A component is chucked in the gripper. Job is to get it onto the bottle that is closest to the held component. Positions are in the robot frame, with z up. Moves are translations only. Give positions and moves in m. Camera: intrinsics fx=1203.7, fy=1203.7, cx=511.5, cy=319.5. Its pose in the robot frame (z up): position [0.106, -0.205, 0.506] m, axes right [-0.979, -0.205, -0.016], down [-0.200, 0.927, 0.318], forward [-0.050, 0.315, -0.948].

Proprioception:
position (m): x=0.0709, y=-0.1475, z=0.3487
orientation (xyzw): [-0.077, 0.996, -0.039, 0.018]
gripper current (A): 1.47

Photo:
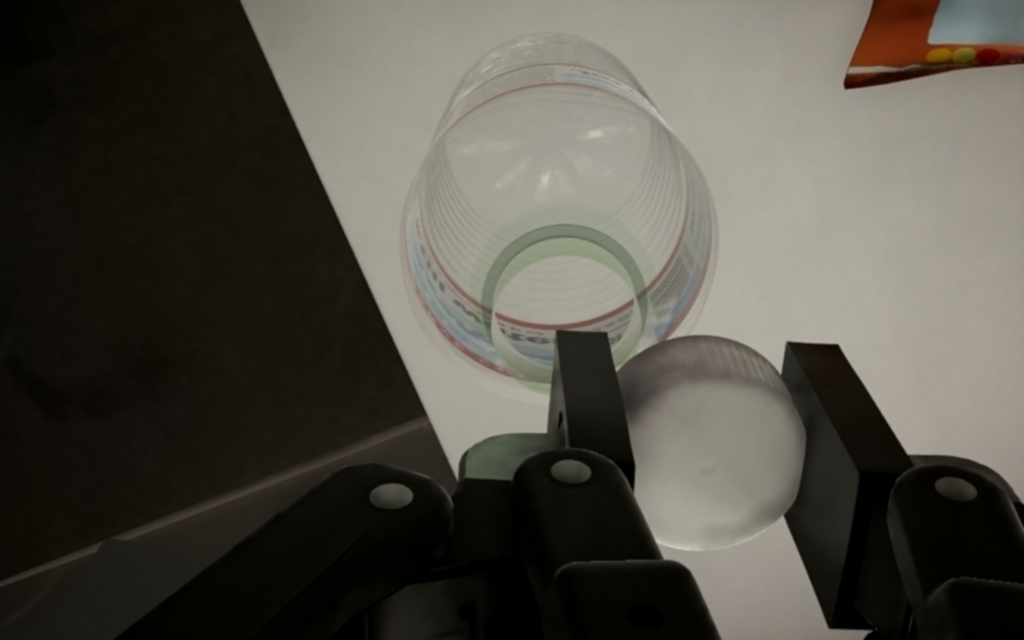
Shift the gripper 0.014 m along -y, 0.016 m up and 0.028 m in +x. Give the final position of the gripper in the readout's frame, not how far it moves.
x=0.0989, y=-0.1615, z=0.3647

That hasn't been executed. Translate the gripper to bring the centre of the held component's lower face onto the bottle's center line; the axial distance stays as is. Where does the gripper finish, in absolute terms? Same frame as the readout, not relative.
x=0.0880, y=-0.1479, z=0.3487

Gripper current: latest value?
1.47 A
